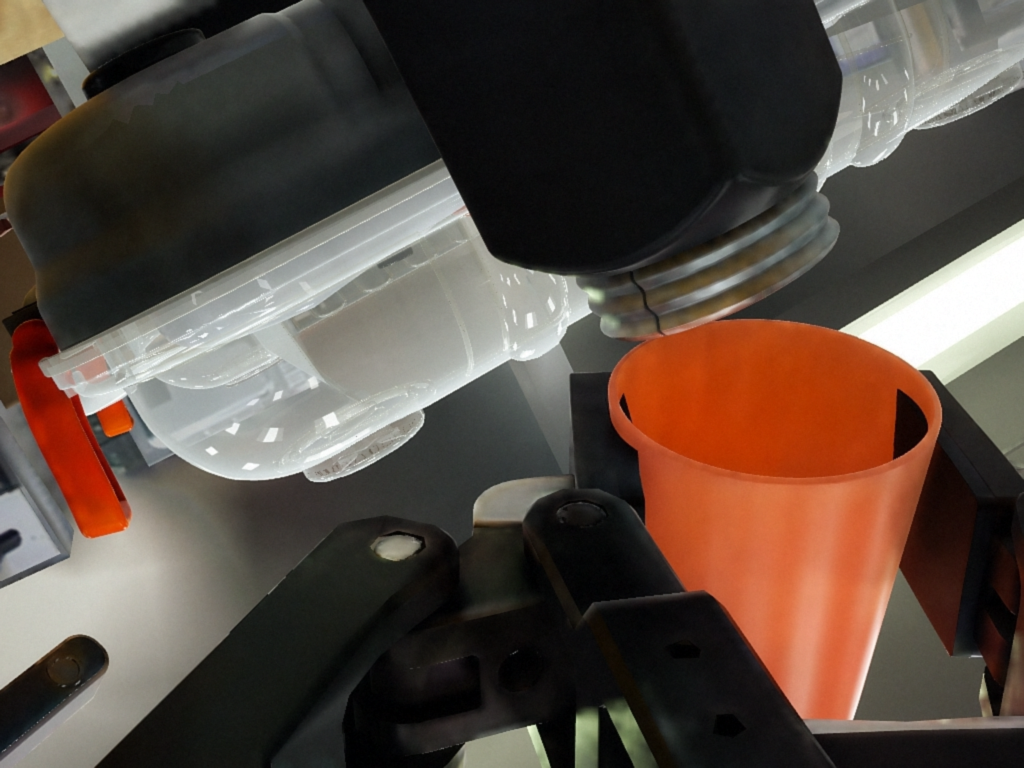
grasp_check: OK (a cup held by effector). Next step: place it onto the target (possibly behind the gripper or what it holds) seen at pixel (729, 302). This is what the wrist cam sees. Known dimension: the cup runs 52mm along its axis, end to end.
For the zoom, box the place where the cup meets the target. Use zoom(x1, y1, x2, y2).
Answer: zoom(444, 130, 1024, 710)
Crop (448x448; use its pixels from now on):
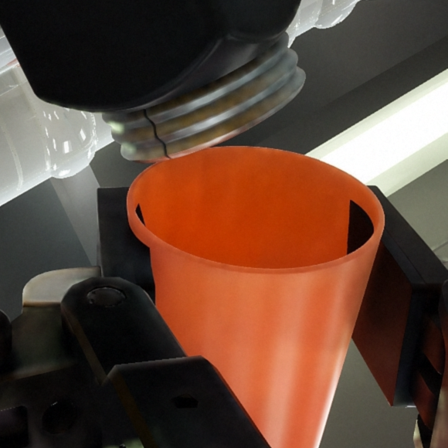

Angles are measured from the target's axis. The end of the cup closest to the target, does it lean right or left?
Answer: It leans right.

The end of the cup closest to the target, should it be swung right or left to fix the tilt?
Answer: It should be swung left.

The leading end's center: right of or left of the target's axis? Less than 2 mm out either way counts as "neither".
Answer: neither

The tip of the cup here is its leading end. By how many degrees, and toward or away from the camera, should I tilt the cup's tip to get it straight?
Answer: 14 degrees, away from the camera.

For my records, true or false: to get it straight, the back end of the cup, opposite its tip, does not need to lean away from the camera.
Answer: True

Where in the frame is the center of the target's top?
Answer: [220, 133]

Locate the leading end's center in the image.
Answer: [253, 198]

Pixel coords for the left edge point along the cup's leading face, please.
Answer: [125, 203]

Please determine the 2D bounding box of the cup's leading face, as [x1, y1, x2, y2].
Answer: [127, 144, 384, 268]

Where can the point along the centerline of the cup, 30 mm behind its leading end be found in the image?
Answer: [240, 348]

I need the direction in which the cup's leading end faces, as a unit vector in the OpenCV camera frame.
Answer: [-0.03, -0.88, -0.48]

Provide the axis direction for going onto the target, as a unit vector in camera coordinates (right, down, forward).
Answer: [-0.43, -0.87, -0.22]

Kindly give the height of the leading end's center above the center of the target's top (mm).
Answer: 12 mm

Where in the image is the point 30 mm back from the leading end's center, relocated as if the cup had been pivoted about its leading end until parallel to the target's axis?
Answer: [322, 356]

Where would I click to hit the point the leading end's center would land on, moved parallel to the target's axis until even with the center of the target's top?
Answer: [223, 131]

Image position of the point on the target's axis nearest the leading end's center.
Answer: [250, 200]
